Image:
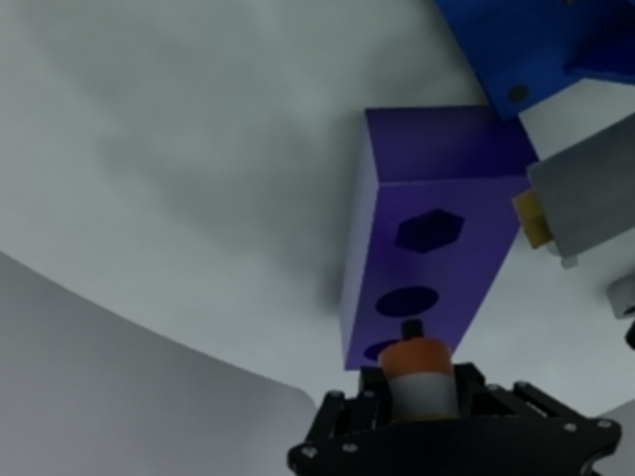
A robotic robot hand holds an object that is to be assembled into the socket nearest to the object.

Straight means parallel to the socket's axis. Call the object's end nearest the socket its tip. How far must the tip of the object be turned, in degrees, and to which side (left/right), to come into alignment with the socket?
3.4 degrees, left
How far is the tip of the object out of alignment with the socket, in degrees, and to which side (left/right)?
3.4 degrees, right
